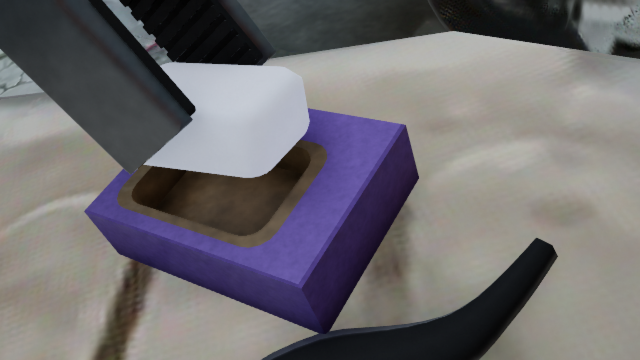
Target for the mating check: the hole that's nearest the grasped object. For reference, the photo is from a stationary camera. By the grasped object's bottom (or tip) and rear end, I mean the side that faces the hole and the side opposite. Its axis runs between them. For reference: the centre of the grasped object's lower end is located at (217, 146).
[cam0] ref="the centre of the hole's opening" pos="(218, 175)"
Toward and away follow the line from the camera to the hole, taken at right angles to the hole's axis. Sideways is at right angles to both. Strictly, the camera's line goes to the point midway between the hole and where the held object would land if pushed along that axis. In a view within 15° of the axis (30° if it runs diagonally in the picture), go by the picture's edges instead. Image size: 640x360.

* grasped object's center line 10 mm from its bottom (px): (206, 107)
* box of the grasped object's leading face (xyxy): [117, 116, 315, 184]
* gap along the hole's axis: 6 mm
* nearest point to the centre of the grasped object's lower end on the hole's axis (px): (208, 158)
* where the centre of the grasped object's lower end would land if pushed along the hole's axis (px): (226, 164)

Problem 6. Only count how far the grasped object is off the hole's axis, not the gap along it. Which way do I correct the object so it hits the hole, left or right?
left

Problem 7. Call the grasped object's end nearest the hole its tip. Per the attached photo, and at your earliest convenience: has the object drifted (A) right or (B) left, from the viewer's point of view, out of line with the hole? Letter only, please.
A

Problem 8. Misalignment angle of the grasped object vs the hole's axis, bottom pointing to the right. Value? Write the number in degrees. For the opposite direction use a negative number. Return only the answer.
-13

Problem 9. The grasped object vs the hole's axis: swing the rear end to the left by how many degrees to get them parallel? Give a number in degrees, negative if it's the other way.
13

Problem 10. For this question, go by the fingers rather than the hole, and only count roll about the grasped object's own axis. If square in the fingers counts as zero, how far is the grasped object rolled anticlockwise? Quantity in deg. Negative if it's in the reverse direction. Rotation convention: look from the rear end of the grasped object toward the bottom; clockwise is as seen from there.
-1

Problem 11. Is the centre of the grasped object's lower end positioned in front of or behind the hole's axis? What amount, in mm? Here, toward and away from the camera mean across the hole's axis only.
2 mm behind

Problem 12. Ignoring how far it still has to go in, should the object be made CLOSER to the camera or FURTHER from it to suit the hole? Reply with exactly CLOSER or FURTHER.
CLOSER

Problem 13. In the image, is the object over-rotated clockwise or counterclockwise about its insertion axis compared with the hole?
counterclockwise

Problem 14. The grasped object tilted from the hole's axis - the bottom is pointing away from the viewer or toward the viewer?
toward

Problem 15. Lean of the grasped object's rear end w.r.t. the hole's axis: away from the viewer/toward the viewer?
away
